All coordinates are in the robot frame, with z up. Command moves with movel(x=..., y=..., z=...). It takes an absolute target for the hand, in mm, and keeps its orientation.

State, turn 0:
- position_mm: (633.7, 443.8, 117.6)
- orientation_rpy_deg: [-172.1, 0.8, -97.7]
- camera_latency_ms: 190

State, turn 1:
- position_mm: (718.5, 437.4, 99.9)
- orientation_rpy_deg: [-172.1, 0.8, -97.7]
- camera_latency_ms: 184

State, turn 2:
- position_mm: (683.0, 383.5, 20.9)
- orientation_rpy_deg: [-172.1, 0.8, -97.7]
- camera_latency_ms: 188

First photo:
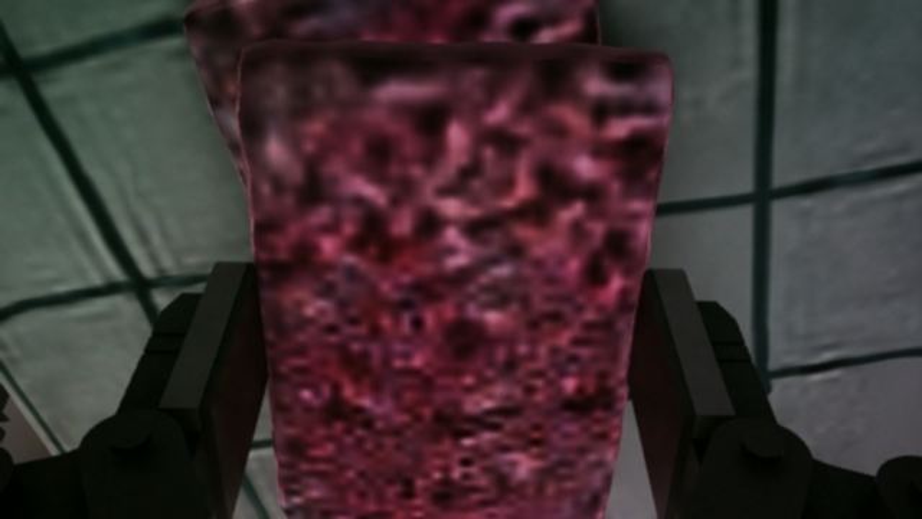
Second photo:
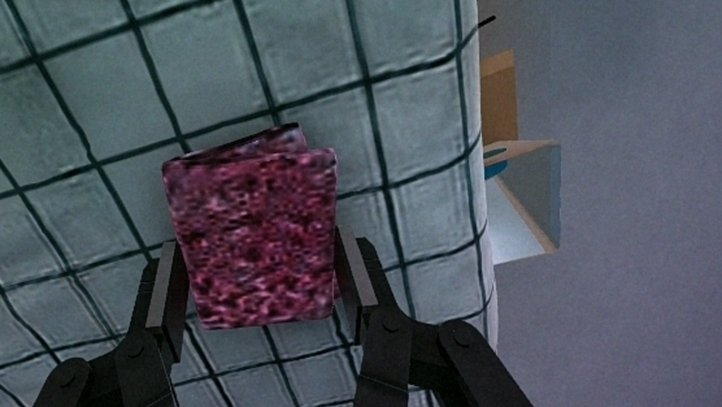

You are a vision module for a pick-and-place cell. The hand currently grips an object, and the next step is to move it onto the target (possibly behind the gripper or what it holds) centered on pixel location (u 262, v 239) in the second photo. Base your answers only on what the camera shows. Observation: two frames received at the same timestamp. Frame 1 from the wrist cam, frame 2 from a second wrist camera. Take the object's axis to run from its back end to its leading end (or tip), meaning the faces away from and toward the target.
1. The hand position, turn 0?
(633.7, 443.8, 117.6)
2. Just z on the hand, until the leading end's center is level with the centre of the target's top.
movel(x=683.0, y=383.5, z=8.6)
